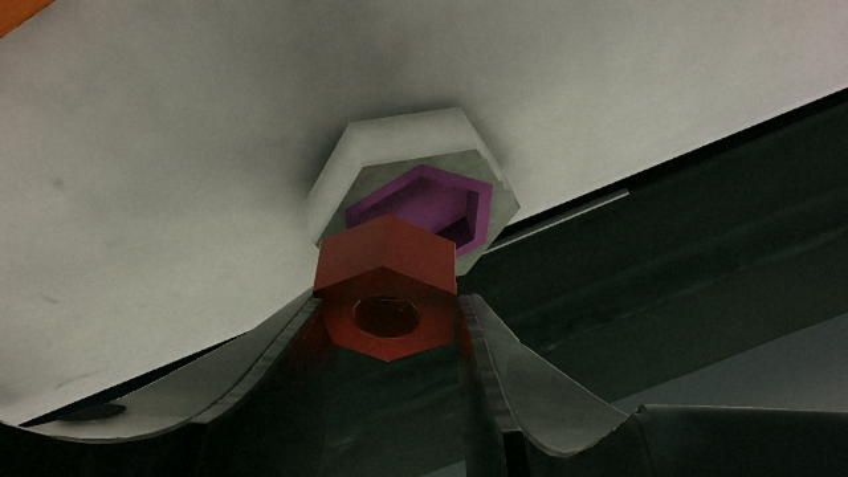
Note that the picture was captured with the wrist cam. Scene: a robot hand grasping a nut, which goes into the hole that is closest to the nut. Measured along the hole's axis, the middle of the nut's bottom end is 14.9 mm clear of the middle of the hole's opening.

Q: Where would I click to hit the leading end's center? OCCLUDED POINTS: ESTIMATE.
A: (389, 266)
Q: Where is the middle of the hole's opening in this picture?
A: (419, 226)
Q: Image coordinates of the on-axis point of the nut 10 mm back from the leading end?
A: (386, 302)
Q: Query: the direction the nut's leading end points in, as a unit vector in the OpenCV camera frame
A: [0.02, -0.73, 0.69]
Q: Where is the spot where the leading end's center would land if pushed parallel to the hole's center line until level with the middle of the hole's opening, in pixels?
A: (375, 217)
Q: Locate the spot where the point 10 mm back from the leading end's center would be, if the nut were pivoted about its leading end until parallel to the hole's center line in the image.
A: (399, 302)
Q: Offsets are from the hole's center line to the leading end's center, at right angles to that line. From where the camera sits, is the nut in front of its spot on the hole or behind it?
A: in front
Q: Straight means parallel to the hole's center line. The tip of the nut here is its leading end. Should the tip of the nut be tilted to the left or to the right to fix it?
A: The tip should be tilted to the left.
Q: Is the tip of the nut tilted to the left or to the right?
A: The tip is tilted to the right.
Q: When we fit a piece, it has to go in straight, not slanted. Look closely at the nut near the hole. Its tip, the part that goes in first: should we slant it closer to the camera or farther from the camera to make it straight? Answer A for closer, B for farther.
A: A
